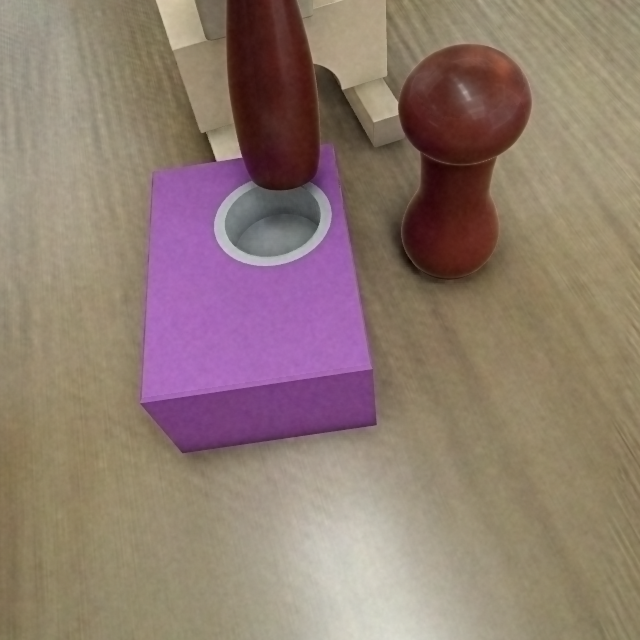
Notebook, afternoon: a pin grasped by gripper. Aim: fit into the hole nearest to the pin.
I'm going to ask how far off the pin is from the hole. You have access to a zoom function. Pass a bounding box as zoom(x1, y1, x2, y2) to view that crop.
zoom(140, 0, 510, 370)
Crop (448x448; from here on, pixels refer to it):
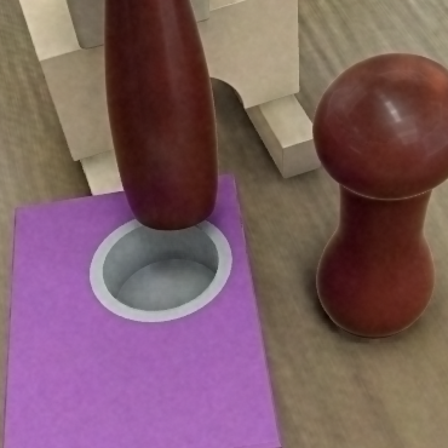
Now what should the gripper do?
Swing the pin's tail end 4° to the left and 11° nearer to the camera, pivoting on its lower end. Shift the pin 5.1 mm to the left and 9.5 mm nearer to the camera. Then push it straight in.
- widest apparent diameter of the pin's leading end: 86 px
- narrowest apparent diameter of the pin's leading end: 47 px
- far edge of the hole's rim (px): [151, 223]
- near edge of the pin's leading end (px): [181, 232]
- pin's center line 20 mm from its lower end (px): [161, 110]
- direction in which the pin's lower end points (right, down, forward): [0.07, 0.69, 0.72]
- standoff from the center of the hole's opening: 4.4 mm
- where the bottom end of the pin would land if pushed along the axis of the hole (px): [177, 224]
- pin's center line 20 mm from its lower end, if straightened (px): [156, 123]
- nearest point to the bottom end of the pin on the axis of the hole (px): [156, 248]
